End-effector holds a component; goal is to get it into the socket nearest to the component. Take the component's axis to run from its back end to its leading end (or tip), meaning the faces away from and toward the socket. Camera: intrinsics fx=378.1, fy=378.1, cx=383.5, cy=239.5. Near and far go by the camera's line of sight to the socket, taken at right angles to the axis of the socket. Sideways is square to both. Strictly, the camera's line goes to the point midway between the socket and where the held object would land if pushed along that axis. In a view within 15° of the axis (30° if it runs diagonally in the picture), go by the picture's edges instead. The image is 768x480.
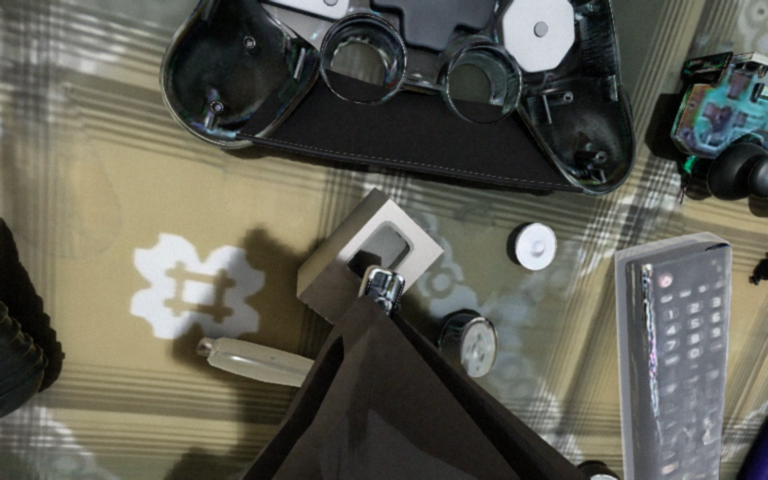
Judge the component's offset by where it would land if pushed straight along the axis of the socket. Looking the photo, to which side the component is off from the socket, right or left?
Left
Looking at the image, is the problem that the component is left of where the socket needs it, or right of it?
It's left of it.
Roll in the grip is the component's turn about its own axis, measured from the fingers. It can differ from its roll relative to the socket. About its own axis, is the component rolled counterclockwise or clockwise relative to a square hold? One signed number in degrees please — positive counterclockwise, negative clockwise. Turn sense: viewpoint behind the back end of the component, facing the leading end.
16
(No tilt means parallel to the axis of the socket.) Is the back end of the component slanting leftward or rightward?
It slants rightward.
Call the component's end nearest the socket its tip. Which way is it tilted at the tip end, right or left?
left
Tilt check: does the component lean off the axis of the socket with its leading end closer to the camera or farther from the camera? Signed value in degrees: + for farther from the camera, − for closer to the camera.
3
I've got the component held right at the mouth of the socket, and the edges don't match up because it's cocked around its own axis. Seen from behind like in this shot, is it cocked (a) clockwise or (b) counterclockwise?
b
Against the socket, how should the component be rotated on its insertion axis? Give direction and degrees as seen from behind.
Clockwise 23°
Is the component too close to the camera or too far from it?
Too far
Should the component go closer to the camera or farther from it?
Closer
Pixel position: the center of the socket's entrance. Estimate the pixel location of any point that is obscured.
(379, 257)
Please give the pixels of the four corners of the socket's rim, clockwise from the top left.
(386, 221), (414, 248), (373, 292), (343, 267)
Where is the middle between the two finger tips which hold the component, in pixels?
(368, 321)
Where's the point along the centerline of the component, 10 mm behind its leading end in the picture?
(385, 309)
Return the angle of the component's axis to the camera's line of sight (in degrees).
24°
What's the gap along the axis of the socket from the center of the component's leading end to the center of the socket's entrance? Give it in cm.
2.6 cm
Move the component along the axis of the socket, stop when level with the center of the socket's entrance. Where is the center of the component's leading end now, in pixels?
(361, 269)
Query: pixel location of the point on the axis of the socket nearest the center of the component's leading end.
(396, 283)
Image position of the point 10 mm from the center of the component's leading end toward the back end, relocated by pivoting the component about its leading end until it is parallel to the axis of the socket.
(381, 313)
